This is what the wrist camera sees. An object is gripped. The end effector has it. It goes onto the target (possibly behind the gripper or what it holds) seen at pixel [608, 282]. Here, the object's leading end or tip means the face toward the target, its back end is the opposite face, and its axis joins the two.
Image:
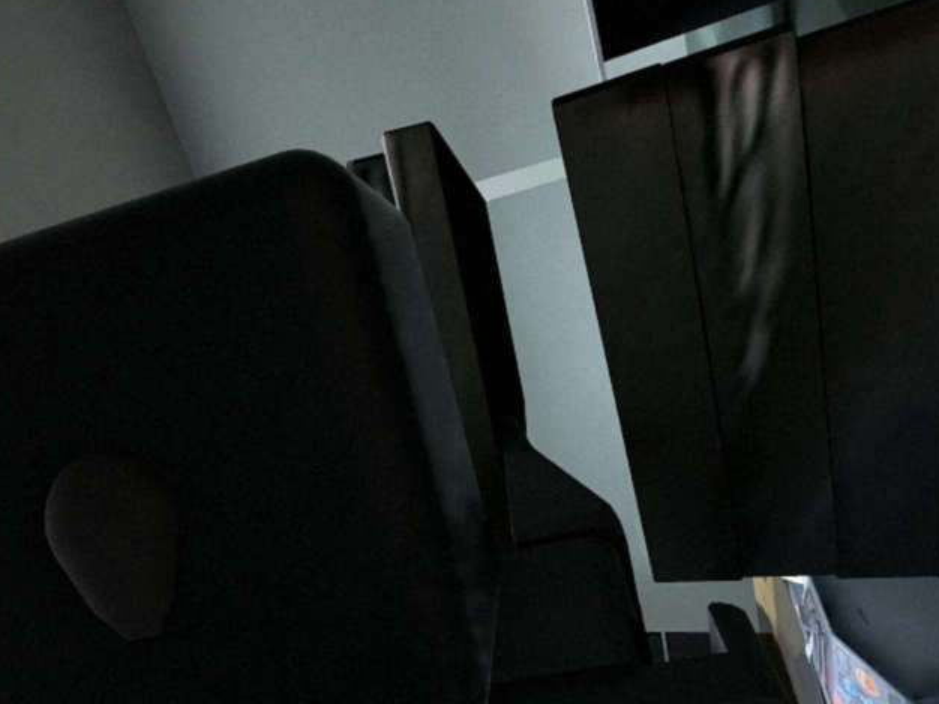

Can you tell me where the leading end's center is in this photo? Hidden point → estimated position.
[501, 331]
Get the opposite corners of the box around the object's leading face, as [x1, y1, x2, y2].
[430, 116, 541, 646]
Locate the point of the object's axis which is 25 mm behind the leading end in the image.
[455, 340]
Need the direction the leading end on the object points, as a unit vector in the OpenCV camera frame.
[0.97, -0.18, -0.13]
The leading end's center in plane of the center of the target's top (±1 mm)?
No
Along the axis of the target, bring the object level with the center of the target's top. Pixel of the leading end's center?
[612, 310]
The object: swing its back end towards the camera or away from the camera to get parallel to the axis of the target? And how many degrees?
Away, 11 degrees
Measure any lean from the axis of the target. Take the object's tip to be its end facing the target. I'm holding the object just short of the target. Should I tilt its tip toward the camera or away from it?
Toward the camera.
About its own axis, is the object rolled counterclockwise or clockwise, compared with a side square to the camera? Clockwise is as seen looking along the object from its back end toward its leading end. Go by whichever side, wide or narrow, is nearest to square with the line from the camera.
Clockwise
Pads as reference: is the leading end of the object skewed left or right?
Right
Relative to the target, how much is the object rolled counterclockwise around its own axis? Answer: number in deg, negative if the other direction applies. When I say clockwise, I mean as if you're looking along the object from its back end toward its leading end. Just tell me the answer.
+7
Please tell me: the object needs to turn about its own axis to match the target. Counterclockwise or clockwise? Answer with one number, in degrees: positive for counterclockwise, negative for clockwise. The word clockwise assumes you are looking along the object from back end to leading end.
-7
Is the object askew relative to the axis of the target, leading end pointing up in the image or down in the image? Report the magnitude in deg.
Down, 1 degree
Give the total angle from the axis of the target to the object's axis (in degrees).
11 degrees
